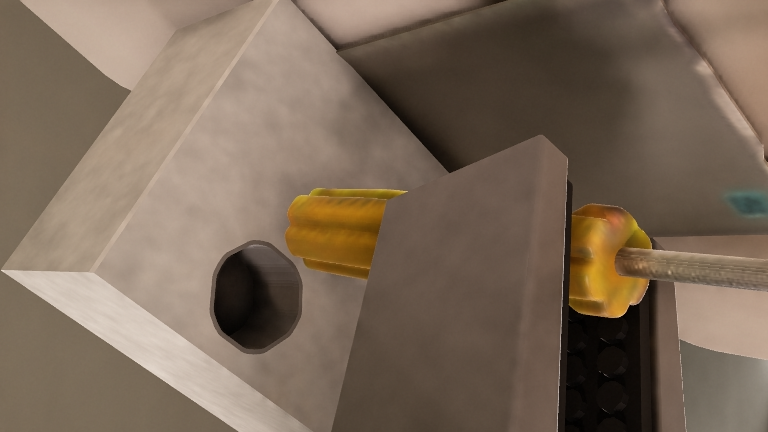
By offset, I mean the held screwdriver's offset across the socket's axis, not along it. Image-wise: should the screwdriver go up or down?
Down

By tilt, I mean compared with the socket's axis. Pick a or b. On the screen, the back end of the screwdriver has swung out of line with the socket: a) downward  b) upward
a

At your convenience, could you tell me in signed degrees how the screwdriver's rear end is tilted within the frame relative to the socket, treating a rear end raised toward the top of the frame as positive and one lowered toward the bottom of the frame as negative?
-5°

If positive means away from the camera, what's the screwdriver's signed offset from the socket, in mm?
-3.4 mm

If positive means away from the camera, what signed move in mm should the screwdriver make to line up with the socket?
+3.4 mm

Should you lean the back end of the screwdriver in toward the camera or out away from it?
away

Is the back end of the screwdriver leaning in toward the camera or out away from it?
toward

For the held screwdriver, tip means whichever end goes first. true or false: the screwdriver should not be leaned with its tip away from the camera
true
